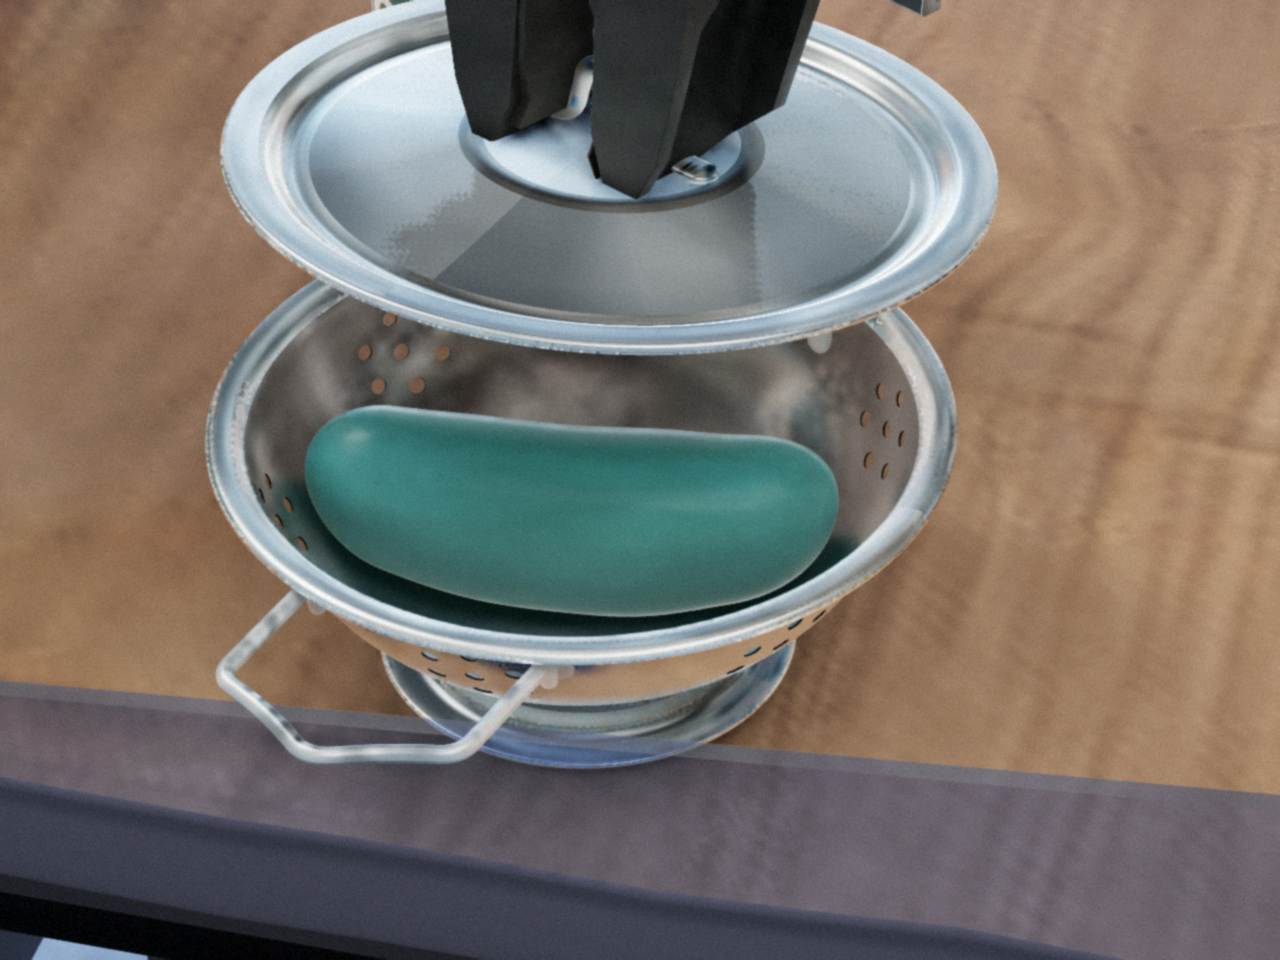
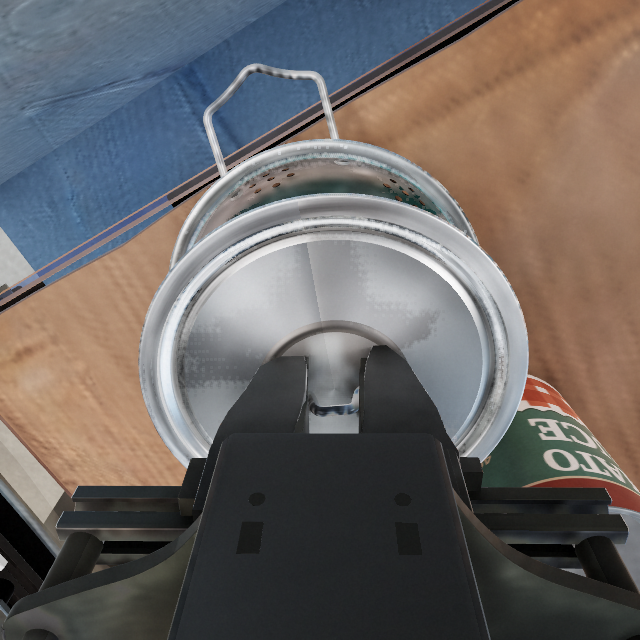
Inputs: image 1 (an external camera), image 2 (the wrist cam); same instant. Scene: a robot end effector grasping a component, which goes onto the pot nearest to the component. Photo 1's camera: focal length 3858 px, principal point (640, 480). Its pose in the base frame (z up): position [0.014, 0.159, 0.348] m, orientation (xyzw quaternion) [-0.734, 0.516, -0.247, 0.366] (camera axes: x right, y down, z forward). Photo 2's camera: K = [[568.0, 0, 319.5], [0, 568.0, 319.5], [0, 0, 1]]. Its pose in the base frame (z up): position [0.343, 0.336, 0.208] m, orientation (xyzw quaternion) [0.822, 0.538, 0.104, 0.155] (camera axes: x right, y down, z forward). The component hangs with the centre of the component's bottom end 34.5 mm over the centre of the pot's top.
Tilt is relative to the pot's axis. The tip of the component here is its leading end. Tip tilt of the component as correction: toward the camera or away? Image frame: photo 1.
As correction, the tip should be tilted 5° away from the camera.
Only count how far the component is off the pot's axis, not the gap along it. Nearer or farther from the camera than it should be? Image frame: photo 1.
farther
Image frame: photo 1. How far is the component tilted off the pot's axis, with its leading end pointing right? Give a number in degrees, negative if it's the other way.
-4
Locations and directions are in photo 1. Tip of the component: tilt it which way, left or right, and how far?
4° to the right
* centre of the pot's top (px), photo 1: (581, 412)
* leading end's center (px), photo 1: (610, 168)
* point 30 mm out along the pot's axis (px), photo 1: (576, 226)
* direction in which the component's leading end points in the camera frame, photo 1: [-0.05, 0.84, 0.53]
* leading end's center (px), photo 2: (333, 378)
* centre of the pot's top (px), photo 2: (326, 306)
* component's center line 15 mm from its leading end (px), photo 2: (336, 413)
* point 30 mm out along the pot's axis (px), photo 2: (328, 344)
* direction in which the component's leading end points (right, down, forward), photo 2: [-0.02, -0.47, 0.88]
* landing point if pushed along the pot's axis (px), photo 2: (331, 329)
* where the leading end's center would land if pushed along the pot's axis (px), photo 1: (615, 383)
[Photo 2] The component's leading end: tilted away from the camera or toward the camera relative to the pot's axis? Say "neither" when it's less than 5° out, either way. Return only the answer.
toward
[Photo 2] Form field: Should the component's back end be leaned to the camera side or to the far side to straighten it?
The back end should be leaned 7° to the camera side.
